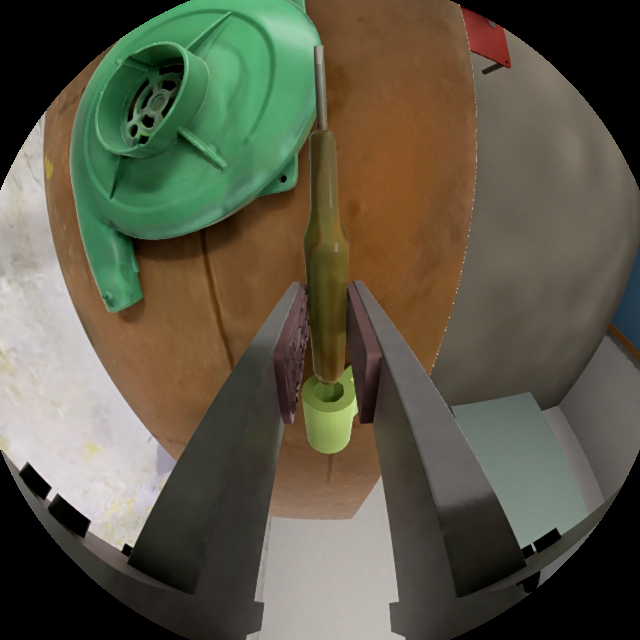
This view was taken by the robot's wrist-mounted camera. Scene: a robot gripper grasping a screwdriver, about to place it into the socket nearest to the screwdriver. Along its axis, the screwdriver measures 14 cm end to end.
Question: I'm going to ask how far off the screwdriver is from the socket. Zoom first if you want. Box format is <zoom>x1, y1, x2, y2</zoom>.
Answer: <zoom>260, 260, 430, 430</zoom>
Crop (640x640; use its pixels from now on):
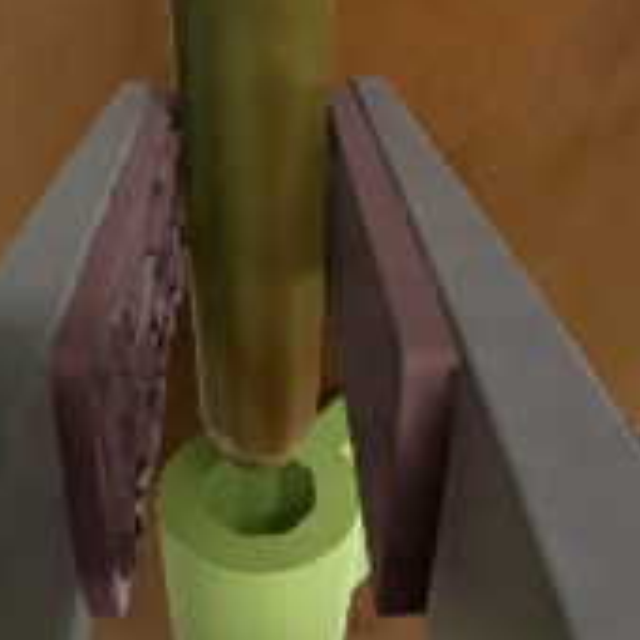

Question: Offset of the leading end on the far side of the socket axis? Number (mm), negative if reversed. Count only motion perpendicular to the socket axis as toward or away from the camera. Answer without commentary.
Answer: -2

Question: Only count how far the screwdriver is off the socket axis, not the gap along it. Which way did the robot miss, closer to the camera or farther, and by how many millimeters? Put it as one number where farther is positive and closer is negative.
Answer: -2 mm

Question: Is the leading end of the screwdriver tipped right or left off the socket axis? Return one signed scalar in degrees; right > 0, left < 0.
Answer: 0.6

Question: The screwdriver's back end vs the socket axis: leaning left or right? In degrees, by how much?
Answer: Left, 0.6 degrees
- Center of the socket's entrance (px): [259, 491]
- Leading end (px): [259, 450]
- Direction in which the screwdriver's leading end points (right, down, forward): [0.04, 0.82, 0.57]
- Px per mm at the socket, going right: 7.0
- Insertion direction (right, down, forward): [0.02, 0.83, 0.55]
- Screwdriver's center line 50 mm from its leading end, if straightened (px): [258, 109]
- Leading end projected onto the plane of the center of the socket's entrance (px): [259, 500]
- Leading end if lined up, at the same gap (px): [259, 441]
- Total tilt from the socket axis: 1.5 degrees
